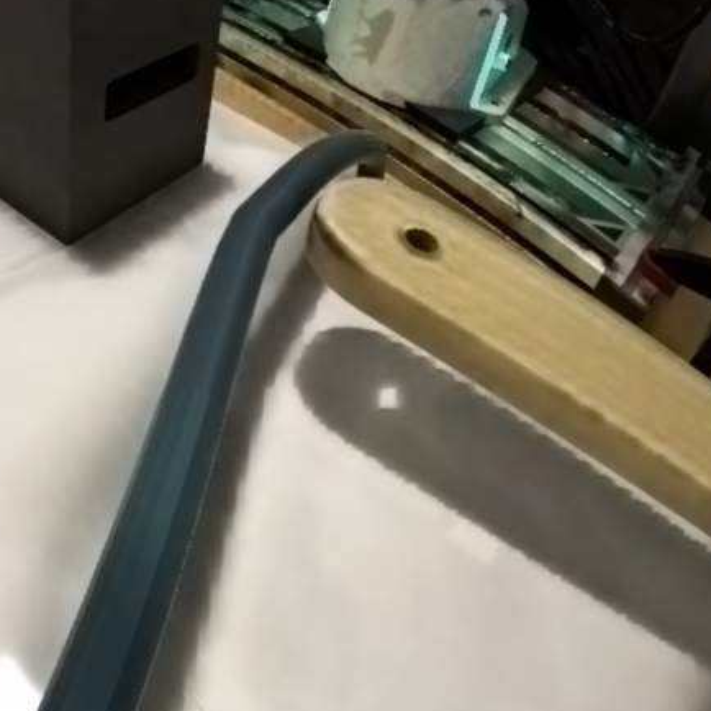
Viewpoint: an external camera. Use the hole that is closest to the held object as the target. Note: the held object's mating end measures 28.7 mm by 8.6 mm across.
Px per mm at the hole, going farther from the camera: 2.7
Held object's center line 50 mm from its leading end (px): [570, 359]
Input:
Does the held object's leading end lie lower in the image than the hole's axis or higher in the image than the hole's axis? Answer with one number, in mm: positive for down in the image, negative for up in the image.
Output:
6.1
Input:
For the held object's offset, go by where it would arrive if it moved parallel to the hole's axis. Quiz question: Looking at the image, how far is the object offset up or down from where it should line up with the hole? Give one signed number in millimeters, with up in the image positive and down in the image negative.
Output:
-6.1 mm
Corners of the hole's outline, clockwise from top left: [106, 83], [200, 41], [196, 78], [104, 124]
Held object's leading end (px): [319, 206]
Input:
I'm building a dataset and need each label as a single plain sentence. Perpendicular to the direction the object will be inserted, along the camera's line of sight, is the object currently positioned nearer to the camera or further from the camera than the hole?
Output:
It is positioned nearer to the camera.
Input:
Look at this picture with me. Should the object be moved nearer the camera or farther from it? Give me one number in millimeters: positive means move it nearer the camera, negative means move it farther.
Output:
-7.0 mm
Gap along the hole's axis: 46.4 mm
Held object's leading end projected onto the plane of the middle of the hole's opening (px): [124, 98]
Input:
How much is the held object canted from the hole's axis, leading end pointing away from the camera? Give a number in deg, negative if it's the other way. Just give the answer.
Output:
-4
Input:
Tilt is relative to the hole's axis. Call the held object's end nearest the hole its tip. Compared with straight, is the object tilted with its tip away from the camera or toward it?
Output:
It's tilted with its tip toward the camera.
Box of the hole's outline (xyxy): [104, 41, 200, 124]
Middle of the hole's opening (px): [154, 80]
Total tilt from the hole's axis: 4°
